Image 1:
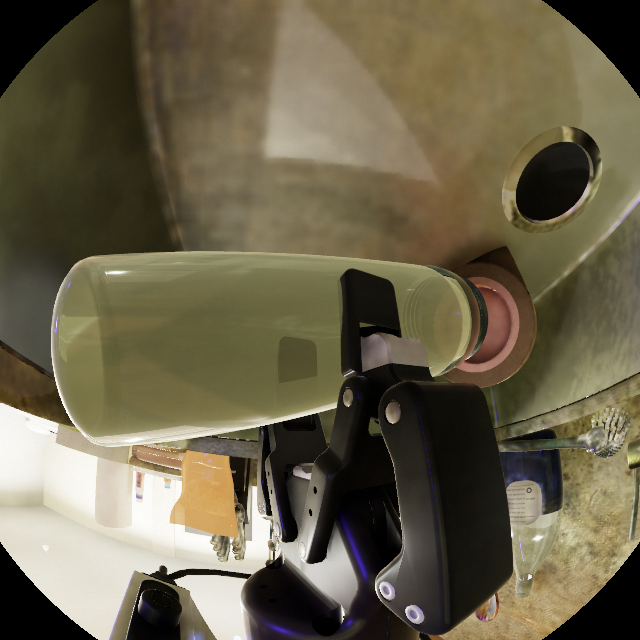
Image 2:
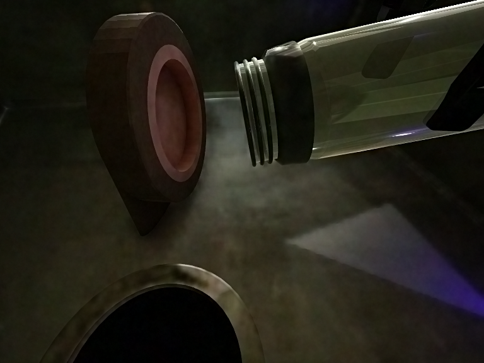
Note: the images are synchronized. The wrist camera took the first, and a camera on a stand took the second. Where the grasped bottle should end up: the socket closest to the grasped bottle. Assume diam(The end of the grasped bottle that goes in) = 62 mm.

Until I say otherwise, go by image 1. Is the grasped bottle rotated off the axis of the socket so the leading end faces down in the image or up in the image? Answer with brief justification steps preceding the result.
Leading end at (449, 318)
50 mm back along its center line: (403, 323)
If it were straight, that would be at (413, 307)
The difference has a component of 18.2 px down in the image
At about 1.79 px/mm, that's 18.2 / 1.79 = 10.2 mm
Its rear end leans asin(10.2 / 50) = 12° that way, so its leading end points up in the image
Answer: Up
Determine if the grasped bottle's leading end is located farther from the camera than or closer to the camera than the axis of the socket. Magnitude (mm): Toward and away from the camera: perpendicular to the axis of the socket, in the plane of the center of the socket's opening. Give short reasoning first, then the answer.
Image 1: leading end at (449, 318), socket at (474, 323)
Image 2: leading end at (243, 118), socket at (183, 119)
Let g be the gap along the axis, d the offset away from image 1's camera, and s the offset downward in image 1
s ≈ 1.7 mm
In image 1 it looks 18.0 mm out along the axis: 0.34 g + 0.94 d - 0.01 s = 18.0
In image 2 it looks 36.4 mm out along the axis: 0.93 g + 0.37 d + 0.05 s = 36.4
Solving: g = 36.7 mm, d = 5.9 mm
Answer: Farther, 5.9 mm
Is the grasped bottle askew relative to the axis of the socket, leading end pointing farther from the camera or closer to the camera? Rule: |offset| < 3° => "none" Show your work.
Leading end at (449, 318)
50 mm back along its center line: (403, 323)
If it were straight, that would be at (413, 307)
The difference has a component of 6.0 px farther from the camera
At about 1.47 px/mm, that's 6.0 / 1.47 = 4.1 mm
Its rear end leans asin(4.1 / 50) = 5° that way, so its leading end points closer to the camera
Answer: Closer
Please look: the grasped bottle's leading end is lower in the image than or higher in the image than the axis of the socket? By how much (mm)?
Lower, 1.7 mm
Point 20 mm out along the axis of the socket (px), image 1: (465, 321)
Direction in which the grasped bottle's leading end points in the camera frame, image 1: [0.86, -0.06, 0.50]
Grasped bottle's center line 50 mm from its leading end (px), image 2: (324, 101)
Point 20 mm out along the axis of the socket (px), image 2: (214, 119)
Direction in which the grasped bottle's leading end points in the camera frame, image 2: [-0.98, 0.18, 0.06]
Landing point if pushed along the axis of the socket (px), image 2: (186, 118)
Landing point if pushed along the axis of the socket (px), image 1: (467, 323)
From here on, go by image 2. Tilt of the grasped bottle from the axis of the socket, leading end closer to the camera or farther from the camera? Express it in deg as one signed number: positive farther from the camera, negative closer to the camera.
-6
